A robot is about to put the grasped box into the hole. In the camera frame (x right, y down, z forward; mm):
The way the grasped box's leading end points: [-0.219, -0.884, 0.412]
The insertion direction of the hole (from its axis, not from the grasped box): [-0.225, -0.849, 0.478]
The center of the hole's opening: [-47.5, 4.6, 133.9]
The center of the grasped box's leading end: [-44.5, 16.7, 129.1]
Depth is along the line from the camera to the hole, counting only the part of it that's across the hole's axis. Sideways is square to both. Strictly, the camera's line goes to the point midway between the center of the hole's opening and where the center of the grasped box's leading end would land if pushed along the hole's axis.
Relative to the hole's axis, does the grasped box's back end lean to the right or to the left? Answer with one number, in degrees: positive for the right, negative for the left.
1
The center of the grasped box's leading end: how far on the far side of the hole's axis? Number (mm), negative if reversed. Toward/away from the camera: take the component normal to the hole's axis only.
1.7
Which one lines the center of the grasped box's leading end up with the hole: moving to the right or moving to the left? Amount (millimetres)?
left, 0.5 mm
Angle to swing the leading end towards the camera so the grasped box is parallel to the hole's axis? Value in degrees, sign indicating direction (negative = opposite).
-4
